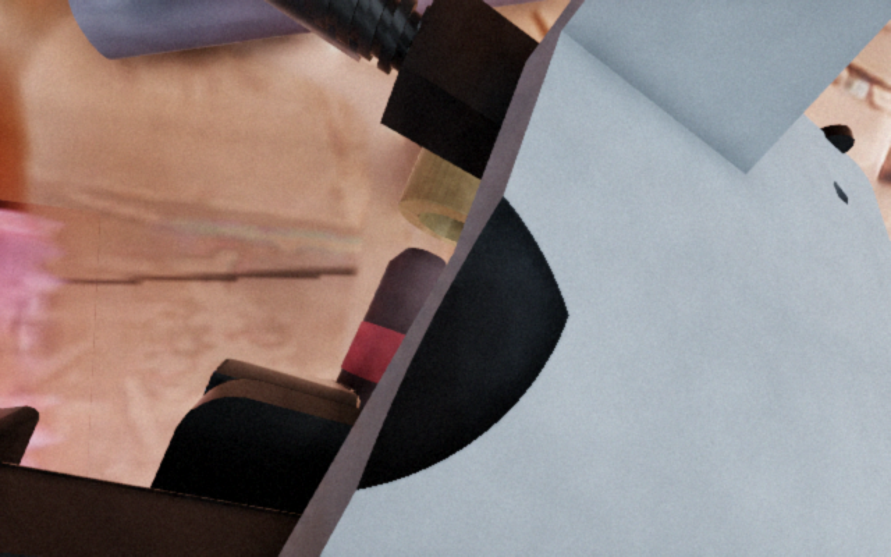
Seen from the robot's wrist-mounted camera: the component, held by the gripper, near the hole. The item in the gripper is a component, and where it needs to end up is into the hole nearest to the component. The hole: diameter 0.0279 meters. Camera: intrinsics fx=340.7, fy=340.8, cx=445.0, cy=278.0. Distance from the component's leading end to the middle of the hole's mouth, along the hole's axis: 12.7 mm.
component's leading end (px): (426, 256)
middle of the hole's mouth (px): (452, 230)
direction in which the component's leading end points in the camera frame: [0.32, -0.92, 0.23]
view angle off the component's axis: 75°
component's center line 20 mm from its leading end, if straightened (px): (405, 306)
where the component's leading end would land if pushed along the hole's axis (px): (438, 226)
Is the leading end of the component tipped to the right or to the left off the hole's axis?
left
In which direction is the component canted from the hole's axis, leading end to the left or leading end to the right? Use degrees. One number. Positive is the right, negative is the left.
-2
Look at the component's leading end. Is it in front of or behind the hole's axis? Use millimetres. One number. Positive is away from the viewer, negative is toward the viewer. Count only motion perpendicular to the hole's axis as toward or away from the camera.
+1.9
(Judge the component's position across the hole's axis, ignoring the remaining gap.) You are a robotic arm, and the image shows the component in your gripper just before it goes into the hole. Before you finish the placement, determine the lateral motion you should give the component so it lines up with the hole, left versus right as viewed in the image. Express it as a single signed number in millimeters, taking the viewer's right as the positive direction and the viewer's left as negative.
+5.5 mm
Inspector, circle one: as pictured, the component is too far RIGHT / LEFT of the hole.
Left
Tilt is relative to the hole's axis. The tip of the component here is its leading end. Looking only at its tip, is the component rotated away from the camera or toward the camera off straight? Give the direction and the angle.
Away from the camera, 5°
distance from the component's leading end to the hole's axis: 5.8 mm
